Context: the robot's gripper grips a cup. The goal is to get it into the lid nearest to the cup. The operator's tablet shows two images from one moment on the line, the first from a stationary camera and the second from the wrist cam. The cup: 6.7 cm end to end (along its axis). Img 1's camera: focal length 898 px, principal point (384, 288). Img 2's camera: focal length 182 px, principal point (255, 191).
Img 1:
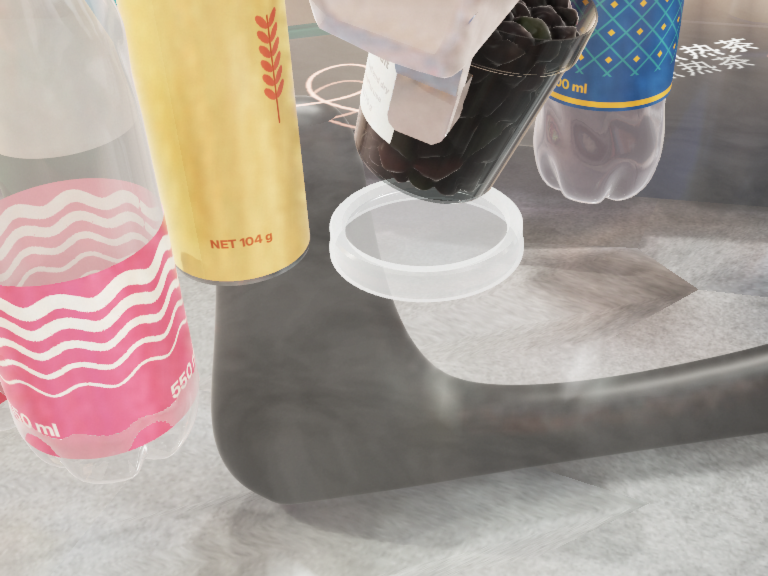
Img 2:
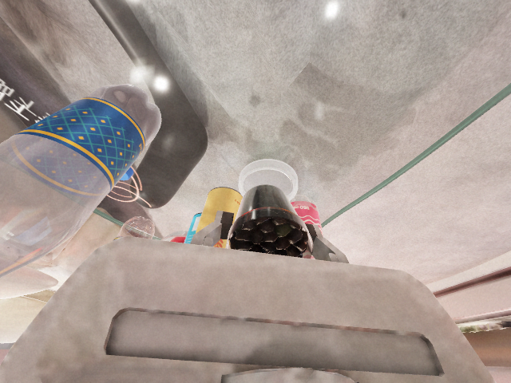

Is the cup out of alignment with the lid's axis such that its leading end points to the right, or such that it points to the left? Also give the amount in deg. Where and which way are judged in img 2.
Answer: 4° left
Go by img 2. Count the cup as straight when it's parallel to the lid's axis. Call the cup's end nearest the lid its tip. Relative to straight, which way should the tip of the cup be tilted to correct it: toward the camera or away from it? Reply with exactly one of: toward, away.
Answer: toward
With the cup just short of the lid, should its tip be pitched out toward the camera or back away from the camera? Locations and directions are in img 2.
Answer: Out toward the camera
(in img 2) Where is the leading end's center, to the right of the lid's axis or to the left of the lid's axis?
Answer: Left
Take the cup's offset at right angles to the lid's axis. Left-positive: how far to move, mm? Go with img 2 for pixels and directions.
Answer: -2.7 mm
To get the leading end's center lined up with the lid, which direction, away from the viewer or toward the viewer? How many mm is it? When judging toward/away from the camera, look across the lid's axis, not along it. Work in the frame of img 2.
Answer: 0.5 mm toward
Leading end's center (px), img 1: (424, 156)
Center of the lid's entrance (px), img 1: (425, 219)
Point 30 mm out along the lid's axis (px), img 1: (424, 142)
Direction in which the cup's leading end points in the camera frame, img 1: [-0.28, 0.69, 0.67]
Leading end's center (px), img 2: (264, 205)
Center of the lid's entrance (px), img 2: (267, 189)
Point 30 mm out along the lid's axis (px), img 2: (267, 210)
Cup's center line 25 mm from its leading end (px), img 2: (266, 218)
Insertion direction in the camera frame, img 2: [0.07, -0.74, 0.67]
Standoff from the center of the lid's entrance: 23.3 mm
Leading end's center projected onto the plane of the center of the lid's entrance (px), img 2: (265, 189)
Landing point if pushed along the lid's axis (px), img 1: (425, 215)
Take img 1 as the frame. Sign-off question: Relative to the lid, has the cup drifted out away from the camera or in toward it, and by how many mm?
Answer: Out away from the camera, 2.8 mm
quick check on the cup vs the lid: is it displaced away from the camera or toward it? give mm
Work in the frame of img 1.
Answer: away from the camera, 2.8 mm
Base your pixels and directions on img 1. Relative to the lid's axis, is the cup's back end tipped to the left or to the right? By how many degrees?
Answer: 19° right
